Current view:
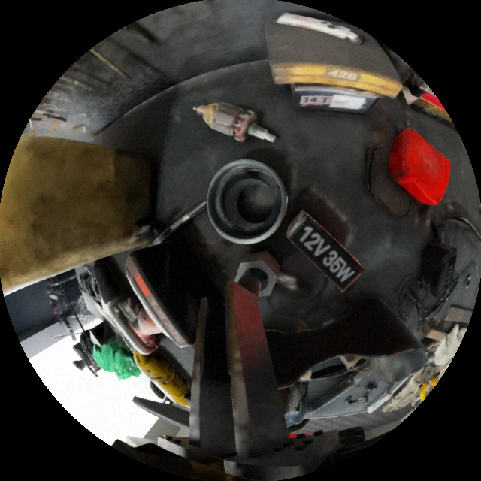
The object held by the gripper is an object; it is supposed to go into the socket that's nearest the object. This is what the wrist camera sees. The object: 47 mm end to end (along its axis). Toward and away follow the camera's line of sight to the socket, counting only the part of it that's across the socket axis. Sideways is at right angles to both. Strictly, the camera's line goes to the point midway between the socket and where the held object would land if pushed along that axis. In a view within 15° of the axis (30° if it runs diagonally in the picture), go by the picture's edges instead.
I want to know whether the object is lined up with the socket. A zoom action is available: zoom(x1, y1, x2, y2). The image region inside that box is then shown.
zoom(200, 230, 300, 330)
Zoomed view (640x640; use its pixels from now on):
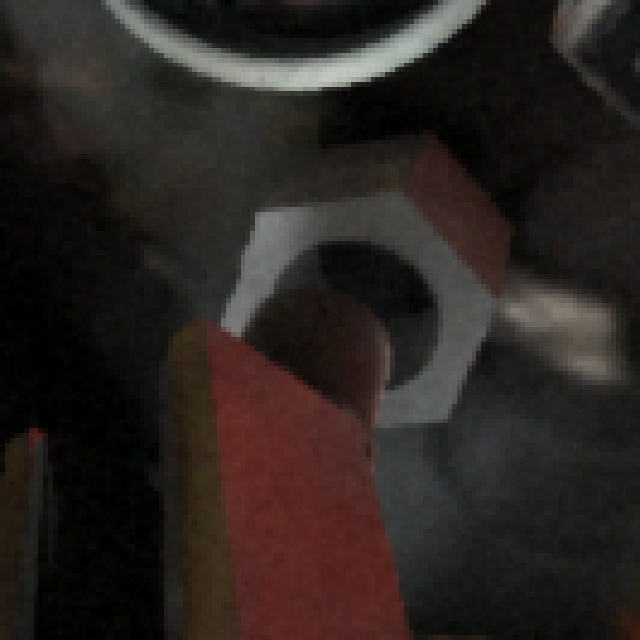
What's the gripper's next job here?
Tilt the object's tail end 4.3 degrees left and 3.8 degrees closer to the camera, pivoting on its leading end. Shift the object 2.5 mm right and 1.5 mm closer to the camera. Then guide it straight in.
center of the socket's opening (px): x=354, y=319
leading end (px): x=317, y=350
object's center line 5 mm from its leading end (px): x=309, y=370
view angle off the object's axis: 32.7 degrees
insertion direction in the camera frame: [0.28, -0.18, 0.94]
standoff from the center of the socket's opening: 10.1 mm
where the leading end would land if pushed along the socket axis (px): x=333, y=319
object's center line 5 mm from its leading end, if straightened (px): x=307, y=366
